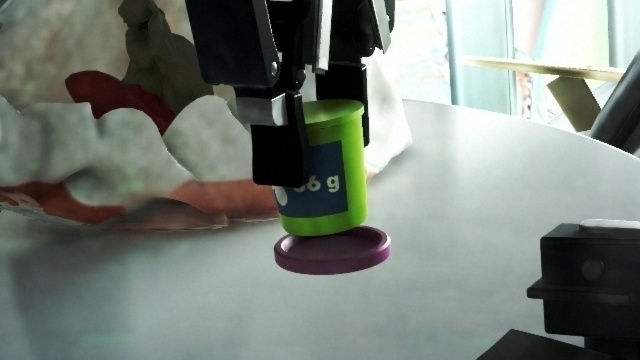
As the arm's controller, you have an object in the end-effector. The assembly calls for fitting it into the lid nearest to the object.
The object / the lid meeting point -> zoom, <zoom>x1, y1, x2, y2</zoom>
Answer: <zoom>230, 100, 430, 300</zoom>
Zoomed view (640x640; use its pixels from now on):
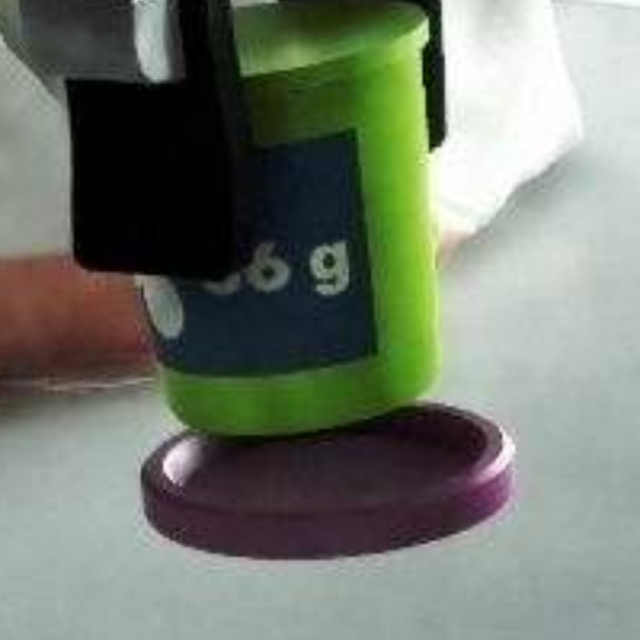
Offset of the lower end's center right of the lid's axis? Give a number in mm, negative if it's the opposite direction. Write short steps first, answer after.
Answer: Lower end at (304, 392), lid at (326, 452)
Gap along the axis ≈ 7.7 mm
Pushed straight in, it lands at (309, 449)
Its miss has a component of 16.9 px left
Scale that way ≈ 7.77 px/mm
Offset = 16.9 / 7.77 = 2.2 mm
So: -2.2
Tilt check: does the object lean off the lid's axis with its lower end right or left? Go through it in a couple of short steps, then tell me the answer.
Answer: Lower end at (304, 392)
30 mm back along its center line: (271, 166)
If it were straight, that would be at (287, 165)
The difference has a component of 15.6 px left
At about 7.89 px/mm, that's 15.6 / 7.89 = 2.0 mm
Its upper end leans asin(2.0 / 30) = 4° that way, so its lower end points right
So: Right
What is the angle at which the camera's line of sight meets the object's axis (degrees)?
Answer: 75°
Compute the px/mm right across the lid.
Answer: 7.8
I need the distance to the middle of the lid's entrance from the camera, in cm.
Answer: 54.6 cm
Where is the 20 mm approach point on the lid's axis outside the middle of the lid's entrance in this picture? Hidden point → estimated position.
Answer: (315, 302)
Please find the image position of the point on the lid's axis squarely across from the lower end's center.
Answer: (322, 395)
